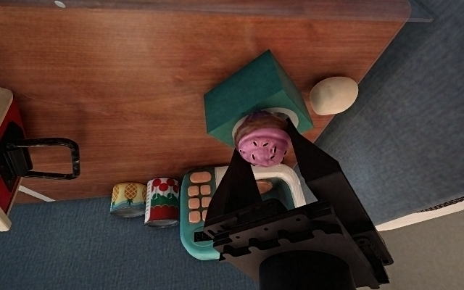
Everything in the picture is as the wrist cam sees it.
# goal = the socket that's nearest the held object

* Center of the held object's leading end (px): (259, 120)
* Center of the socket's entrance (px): (265, 129)
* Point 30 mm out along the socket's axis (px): (271, 154)
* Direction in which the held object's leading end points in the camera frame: [-0.07, -0.78, 0.63]
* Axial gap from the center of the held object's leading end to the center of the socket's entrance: 2.7 mm
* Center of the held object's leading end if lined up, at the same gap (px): (265, 131)
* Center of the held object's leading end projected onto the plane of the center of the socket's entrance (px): (258, 117)
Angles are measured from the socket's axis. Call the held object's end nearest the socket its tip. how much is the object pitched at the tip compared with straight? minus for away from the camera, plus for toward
-9°
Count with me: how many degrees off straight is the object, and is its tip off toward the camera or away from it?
9 degrees, away from the camera.
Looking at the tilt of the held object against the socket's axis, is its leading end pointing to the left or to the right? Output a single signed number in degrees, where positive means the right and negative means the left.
2
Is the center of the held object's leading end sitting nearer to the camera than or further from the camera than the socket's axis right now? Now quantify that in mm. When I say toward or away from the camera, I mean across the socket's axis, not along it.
Nearer, 23.3 mm
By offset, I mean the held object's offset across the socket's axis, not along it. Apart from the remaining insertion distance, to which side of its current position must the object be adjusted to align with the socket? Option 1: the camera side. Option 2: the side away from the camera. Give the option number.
2
